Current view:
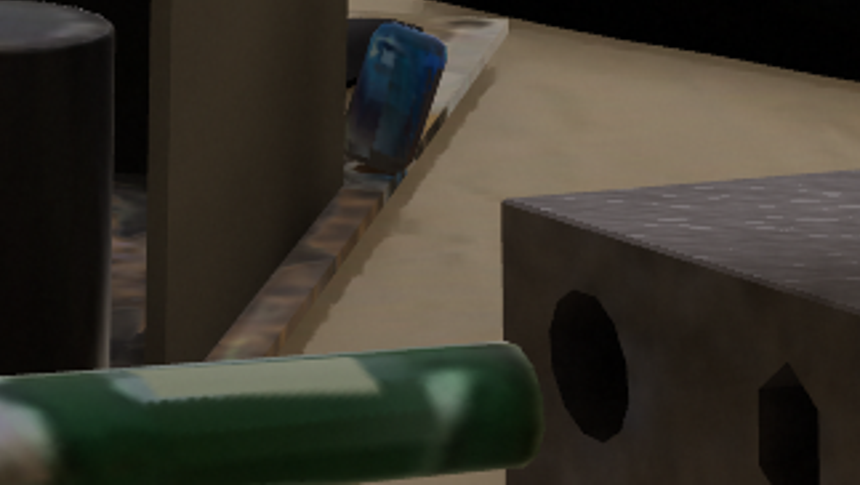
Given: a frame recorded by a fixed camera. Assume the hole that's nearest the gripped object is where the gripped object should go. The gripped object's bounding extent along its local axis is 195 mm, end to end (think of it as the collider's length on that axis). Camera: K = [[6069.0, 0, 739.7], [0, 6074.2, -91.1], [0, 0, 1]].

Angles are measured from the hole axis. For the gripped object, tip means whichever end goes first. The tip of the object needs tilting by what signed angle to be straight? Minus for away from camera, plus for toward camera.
+2°
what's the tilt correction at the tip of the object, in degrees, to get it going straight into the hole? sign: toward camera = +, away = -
+2°
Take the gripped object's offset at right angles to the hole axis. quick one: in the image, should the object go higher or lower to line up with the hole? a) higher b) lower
a
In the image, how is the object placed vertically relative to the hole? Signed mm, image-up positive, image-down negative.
-2.2 mm
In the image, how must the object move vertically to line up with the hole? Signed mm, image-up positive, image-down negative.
+2.2 mm
